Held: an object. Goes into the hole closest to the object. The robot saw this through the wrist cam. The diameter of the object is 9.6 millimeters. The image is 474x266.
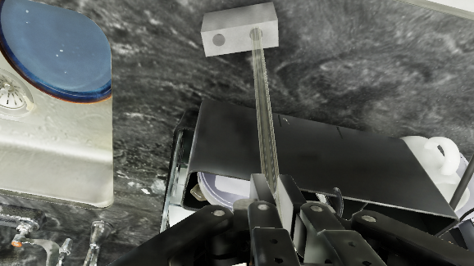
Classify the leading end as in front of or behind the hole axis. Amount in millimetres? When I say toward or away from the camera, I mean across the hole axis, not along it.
In front, 5 mm

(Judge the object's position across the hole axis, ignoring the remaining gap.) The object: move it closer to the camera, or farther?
Farther

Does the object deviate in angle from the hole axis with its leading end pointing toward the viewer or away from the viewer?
Toward

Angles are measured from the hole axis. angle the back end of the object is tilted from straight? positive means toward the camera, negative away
-5°

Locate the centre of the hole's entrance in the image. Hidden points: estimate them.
x=256, y=34

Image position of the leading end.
x=255, y=30

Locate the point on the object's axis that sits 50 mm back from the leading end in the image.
x=258, y=60

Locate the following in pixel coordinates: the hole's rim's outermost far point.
x=256, y=40

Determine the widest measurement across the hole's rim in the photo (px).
14 px

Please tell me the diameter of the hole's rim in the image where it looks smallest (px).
12 px

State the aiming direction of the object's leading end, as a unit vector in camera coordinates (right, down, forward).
[0.06, -0.74, 0.67]

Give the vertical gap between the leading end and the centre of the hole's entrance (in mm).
2 mm

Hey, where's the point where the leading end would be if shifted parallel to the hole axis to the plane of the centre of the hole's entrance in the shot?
x=255, y=29

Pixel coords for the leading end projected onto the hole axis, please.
x=256, y=35
